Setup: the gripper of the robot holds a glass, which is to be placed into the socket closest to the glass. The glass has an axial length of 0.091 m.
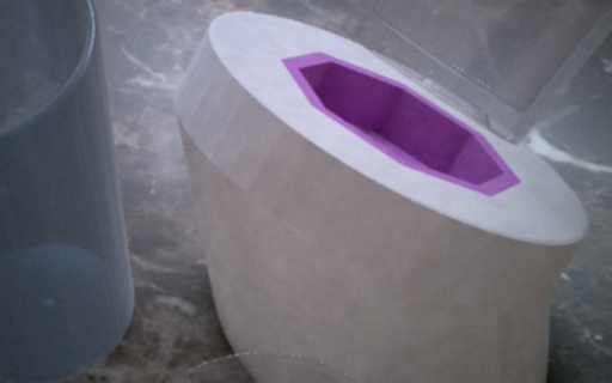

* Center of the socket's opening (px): (402, 121)
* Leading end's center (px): (427, 88)
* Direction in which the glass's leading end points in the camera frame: [-0.55, 0.83, 0.10]
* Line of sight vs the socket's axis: 75°
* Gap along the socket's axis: 12.4 mm
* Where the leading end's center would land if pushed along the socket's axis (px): (408, 122)
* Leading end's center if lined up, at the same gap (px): (421, 87)
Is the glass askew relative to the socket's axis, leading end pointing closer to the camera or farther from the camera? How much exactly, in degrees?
Closer, 13°
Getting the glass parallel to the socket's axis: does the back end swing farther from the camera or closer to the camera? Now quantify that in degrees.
Closer, 13°
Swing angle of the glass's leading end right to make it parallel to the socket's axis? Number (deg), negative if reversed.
5
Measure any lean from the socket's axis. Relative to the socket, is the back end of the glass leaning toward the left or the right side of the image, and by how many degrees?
Toward the right side, 5 degrees
